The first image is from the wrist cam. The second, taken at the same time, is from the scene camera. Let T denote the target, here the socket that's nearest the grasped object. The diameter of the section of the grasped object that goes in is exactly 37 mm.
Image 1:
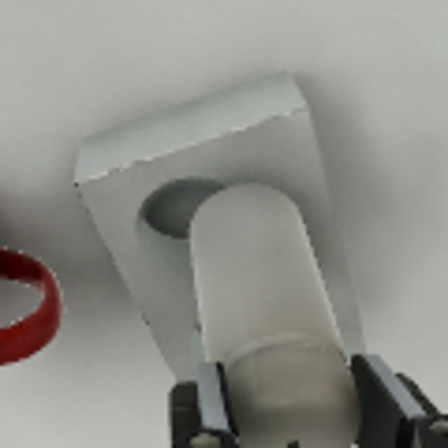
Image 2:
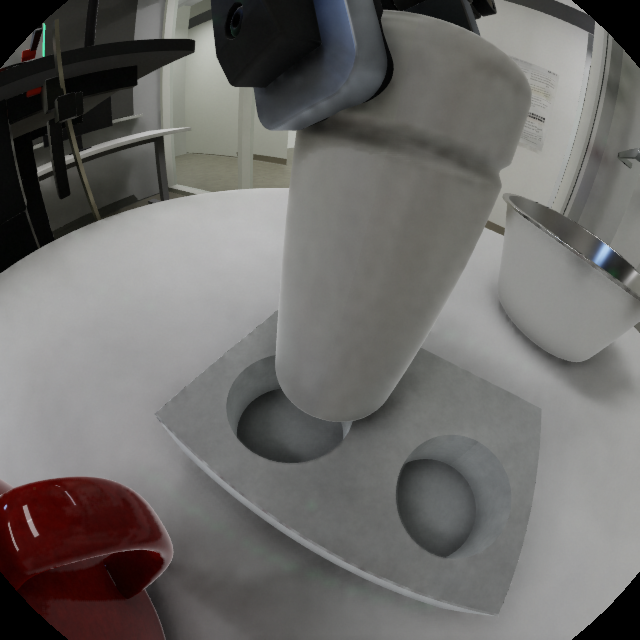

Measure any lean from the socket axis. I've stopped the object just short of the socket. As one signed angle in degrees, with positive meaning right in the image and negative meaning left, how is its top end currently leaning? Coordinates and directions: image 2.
4°
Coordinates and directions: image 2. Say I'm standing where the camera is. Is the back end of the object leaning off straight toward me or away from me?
Toward
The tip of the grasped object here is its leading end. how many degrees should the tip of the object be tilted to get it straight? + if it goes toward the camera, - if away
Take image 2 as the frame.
+2°
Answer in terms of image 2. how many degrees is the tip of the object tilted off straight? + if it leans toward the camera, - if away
-2°
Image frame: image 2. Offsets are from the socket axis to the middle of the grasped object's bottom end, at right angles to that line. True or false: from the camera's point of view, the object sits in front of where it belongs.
False
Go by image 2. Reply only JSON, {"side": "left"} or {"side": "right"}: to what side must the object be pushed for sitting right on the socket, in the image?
{"side": "left"}
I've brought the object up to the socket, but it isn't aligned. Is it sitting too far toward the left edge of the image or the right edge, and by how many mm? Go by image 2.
The right edge, 12 mm
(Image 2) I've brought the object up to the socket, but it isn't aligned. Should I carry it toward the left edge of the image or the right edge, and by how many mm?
The left edge, 12 mm
